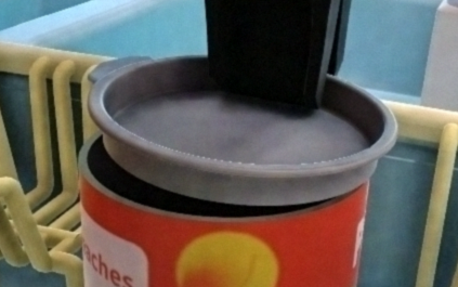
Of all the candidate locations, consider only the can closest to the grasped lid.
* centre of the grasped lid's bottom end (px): [244, 140]
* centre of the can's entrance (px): [228, 153]
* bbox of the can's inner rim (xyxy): [86, 106, 362, 218]
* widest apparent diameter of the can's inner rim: 275 px
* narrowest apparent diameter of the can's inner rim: 111 px
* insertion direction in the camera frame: [-0.08, 0.94, 0.34]
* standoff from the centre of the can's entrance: 4 mm
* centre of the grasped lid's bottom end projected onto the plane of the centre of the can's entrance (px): [243, 157]
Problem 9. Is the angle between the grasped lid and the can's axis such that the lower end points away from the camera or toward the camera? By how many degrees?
away, 1°
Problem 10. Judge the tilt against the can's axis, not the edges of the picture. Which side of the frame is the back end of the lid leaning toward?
Right
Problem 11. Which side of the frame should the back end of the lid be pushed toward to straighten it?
Left
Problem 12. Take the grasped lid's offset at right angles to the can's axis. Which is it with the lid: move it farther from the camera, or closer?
Move it farther from the camera, 2 mm.
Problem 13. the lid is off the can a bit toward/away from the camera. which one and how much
toward, 2 mm
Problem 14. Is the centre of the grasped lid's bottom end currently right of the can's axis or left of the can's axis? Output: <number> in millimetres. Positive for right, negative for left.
3
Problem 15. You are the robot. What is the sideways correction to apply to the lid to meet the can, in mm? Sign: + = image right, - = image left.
-3 mm
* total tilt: 4°
